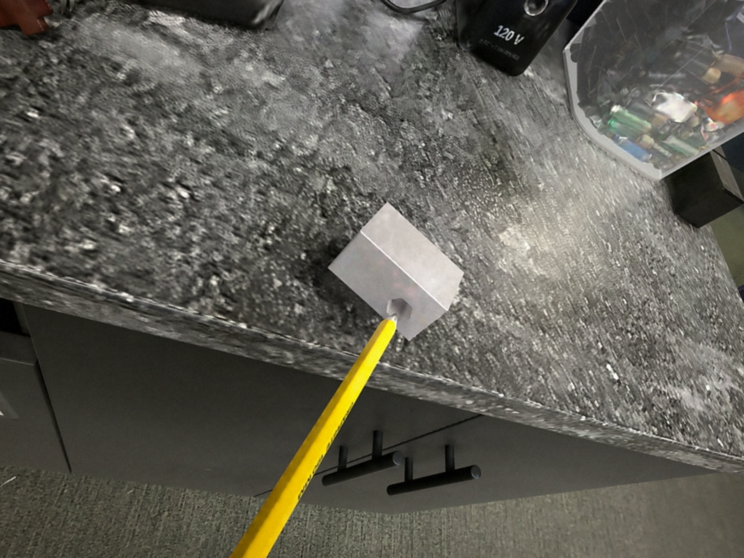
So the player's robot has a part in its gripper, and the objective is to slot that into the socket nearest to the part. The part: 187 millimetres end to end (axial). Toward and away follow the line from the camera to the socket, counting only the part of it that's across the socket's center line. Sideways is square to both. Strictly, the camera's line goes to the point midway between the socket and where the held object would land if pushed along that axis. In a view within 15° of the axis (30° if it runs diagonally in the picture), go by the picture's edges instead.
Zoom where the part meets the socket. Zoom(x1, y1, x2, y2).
zoom(350, 270, 450, 370)
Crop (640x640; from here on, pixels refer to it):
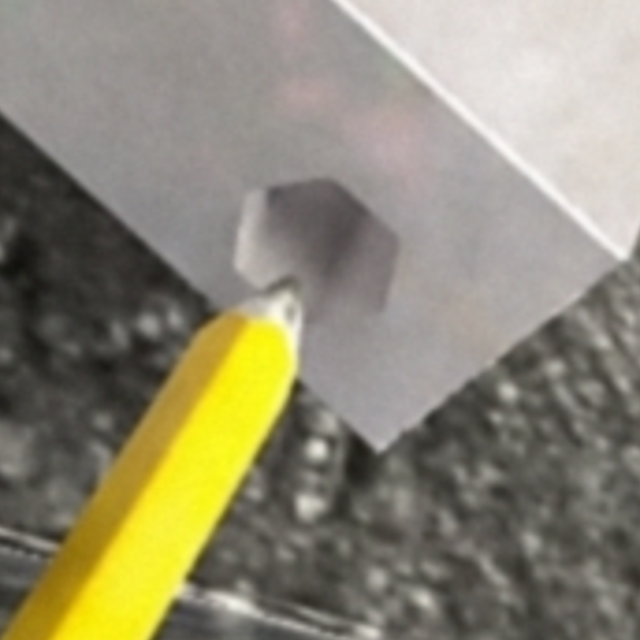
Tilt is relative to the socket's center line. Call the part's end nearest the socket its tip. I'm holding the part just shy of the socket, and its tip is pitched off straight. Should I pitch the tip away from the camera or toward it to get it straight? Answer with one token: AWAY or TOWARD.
TOWARD
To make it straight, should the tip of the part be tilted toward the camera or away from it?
The tip should be tilted 5.1° toward the camera.
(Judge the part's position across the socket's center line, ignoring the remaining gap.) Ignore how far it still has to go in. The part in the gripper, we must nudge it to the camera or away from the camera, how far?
Away from the camera, 2 mm.
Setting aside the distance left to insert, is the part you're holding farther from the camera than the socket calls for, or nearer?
Nearer
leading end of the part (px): (291, 284)
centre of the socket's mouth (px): (315, 252)
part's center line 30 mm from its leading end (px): (152, 514)
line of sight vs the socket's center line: 38.7°
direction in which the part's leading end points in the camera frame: [0.34, -0.42, 0.84]
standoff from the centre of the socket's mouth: 7 mm
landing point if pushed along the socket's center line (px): (322, 232)
